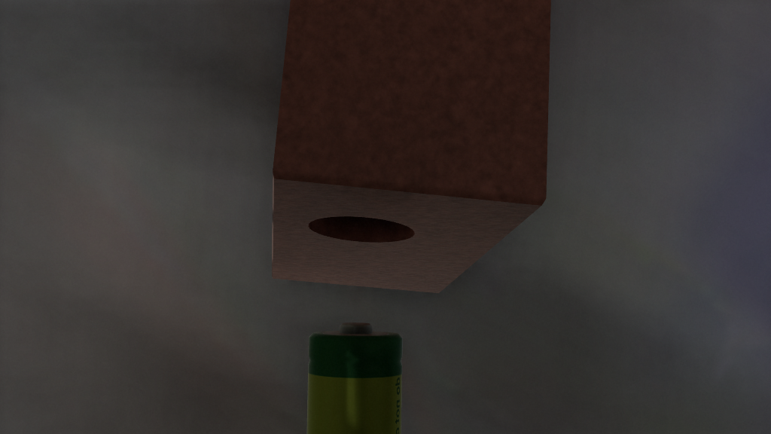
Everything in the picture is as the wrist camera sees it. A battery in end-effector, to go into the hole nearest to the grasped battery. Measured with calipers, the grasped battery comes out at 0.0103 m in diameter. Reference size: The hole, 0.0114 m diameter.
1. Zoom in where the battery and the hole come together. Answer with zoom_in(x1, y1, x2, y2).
zoom_in(240, 144, 530, 434)
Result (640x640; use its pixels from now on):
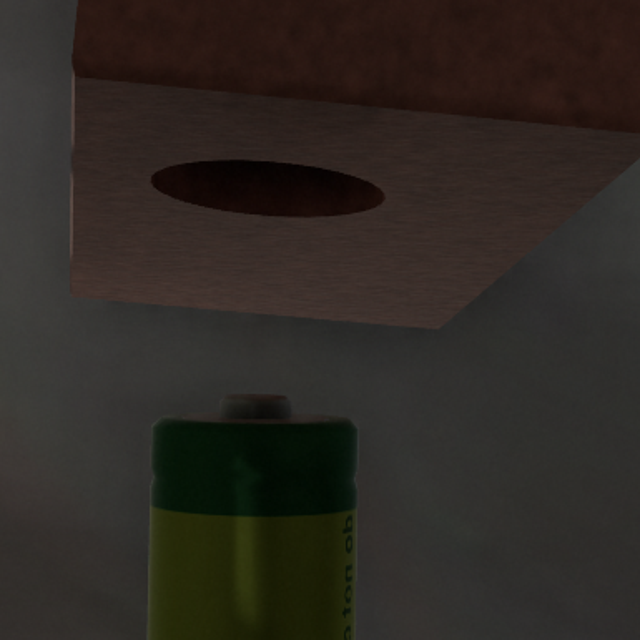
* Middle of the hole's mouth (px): (267, 190)
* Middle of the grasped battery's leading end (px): (255, 395)
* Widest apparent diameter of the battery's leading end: 205 px
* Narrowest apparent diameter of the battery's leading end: 11 px
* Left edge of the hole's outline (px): (150, 181)
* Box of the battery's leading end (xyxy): [153, 390, 358, 401]
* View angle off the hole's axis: 77°
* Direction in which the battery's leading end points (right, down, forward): [0.02, -1.00, 0.06]
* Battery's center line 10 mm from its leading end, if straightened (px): (240, 601)
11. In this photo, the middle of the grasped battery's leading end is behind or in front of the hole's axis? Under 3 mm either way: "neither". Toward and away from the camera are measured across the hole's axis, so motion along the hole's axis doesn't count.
Behind
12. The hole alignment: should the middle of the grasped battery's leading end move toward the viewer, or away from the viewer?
Toward
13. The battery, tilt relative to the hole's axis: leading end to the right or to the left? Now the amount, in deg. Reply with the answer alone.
3° left
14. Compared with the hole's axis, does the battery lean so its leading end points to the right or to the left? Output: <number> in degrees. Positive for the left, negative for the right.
3
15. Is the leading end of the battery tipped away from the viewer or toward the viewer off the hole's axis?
Toward
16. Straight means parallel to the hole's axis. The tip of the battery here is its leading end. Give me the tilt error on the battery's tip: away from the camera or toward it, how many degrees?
Toward the camera, 11°
